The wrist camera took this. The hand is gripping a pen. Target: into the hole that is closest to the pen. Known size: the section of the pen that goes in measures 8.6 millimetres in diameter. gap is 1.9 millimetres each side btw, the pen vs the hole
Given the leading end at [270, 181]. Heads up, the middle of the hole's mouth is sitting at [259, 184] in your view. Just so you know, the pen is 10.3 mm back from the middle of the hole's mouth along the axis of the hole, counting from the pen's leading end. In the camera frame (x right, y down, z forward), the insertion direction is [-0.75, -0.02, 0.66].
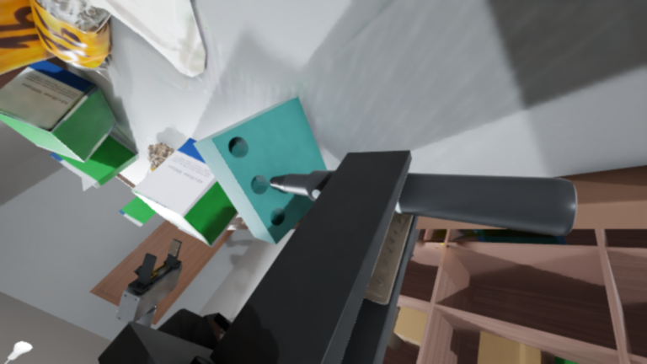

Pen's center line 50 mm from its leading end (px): [339, 187]
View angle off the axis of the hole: 33°
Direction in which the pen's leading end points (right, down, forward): [-0.79, -0.06, 0.61]
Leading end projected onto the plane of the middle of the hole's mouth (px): [260, 180]
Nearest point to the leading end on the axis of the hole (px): [269, 185]
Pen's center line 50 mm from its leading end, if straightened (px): [335, 183]

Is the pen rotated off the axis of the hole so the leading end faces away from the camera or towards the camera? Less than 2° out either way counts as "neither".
Towards

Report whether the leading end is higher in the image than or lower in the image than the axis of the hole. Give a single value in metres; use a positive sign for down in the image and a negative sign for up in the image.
-0.0024

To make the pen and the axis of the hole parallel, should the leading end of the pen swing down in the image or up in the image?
Down

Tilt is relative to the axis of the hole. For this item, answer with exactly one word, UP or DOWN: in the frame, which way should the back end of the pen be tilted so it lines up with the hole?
UP
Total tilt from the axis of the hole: 4°
